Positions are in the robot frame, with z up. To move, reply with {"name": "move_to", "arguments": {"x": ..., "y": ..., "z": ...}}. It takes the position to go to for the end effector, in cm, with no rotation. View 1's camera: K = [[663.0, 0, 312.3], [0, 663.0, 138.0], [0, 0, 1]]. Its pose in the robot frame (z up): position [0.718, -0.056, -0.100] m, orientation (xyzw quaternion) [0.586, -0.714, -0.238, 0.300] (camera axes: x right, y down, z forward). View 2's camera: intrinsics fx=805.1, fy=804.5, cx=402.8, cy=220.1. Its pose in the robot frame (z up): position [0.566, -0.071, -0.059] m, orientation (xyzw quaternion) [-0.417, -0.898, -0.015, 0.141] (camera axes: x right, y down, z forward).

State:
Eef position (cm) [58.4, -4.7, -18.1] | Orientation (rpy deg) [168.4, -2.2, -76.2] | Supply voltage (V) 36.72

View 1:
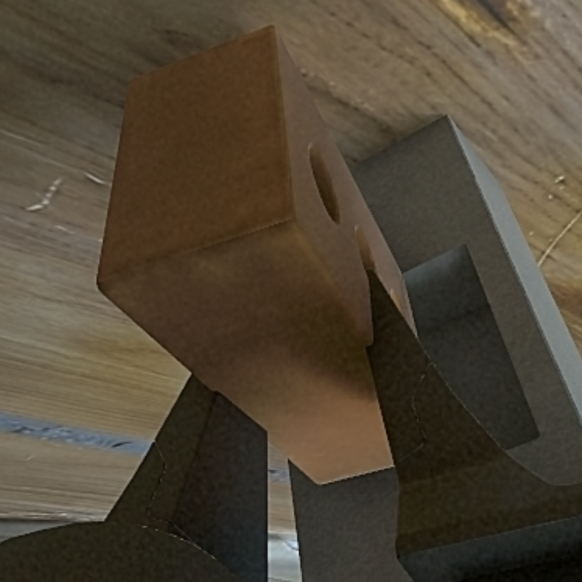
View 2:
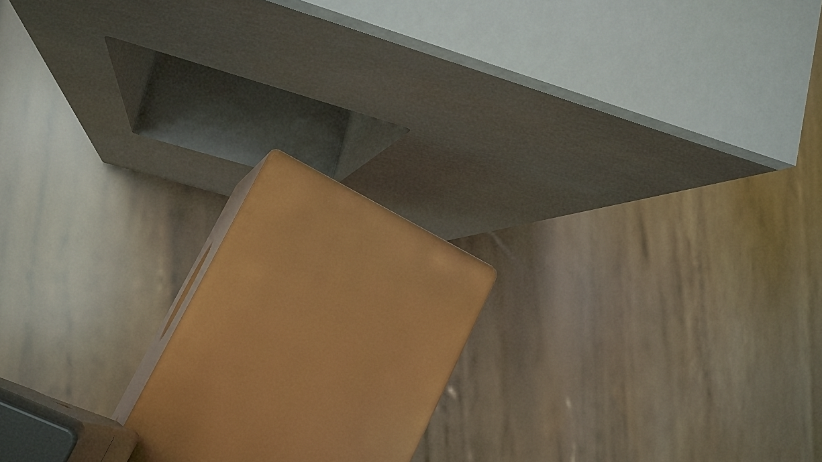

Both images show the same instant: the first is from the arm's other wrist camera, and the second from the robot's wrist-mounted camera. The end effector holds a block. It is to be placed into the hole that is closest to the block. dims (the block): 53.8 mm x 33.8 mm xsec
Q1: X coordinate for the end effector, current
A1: 58.4 cm
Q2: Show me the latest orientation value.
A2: [168.4, -2.2, -76.2]
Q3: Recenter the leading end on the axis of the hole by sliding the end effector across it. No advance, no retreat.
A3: {"name": "move_to", "arguments": {"x": 59.2, "y": -6.4, "z": -18.1}}
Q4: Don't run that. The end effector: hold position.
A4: {"name": "move_to", "arguments": {"x": 58.4, "y": -4.7, "z": -18.1}}
